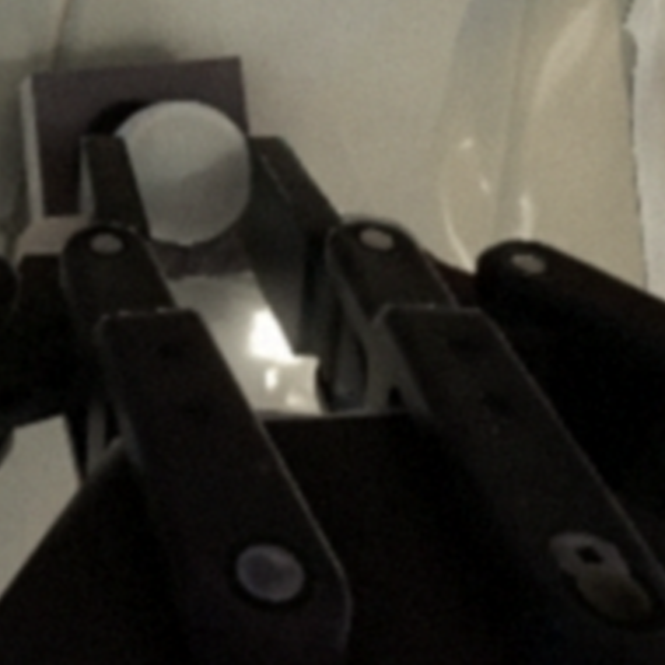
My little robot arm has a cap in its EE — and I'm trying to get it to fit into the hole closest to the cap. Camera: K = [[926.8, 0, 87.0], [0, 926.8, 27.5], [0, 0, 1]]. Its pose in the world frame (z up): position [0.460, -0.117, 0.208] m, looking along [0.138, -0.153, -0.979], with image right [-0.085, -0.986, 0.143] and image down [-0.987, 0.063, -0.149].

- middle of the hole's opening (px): [143, 167]
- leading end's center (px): [171, 170]
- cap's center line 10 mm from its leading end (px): [182, 171]
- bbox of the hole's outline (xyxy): [74, 97, 211, 238]
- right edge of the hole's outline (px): [211, 167]
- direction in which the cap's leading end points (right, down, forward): [-0.11, 0.14, 0.98]
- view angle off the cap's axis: 11 degrees
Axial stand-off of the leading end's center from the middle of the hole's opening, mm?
Hard to tell from nearly end-on: probably 0 to 6 mm. A look from the side would help.
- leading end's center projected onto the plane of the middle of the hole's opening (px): [168, 170]
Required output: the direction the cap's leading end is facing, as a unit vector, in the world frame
[0.00, -0.03, -1.00]
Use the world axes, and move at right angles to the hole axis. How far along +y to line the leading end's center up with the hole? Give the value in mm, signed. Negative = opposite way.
4.9
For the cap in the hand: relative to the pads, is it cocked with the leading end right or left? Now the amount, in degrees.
1 degree left
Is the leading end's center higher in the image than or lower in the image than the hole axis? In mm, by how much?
0.7 mm lower
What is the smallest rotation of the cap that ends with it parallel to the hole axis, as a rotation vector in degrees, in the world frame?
[2, 0, 0]
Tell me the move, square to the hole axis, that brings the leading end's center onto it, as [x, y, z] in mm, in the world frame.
[1.1, 4.9, 0.0]
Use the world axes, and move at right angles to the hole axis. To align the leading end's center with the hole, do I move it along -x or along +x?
+x
